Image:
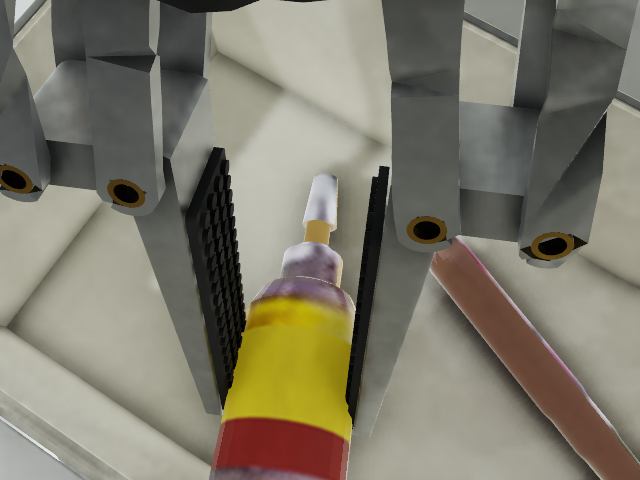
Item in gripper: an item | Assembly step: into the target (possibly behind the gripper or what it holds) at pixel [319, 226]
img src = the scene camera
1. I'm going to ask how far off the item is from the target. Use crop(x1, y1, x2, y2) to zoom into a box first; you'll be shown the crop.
crop(240, 180, 380, 320)
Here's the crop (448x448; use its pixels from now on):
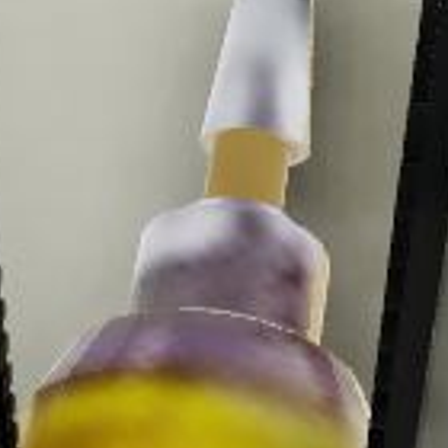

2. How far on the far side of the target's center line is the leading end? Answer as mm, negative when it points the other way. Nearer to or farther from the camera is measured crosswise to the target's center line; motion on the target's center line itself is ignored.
-3.9
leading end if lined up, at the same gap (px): [252, 162]
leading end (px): [251, 149]
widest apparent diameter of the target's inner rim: 90 px
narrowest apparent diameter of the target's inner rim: 29 px
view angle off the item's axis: 57 deg

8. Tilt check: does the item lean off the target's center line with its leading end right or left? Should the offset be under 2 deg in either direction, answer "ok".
ok
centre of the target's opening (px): [254, 147]
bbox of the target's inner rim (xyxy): [209, 131, 298, 163]
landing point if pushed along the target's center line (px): [253, 133]
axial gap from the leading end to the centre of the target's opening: 1.6 mm

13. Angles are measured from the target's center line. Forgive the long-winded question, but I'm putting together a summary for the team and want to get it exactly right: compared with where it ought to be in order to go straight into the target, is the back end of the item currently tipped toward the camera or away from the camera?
Toward
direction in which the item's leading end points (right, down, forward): [0.13, -0.84, 0.53]
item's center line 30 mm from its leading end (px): [205, 434]
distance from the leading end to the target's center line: 3.9 mm
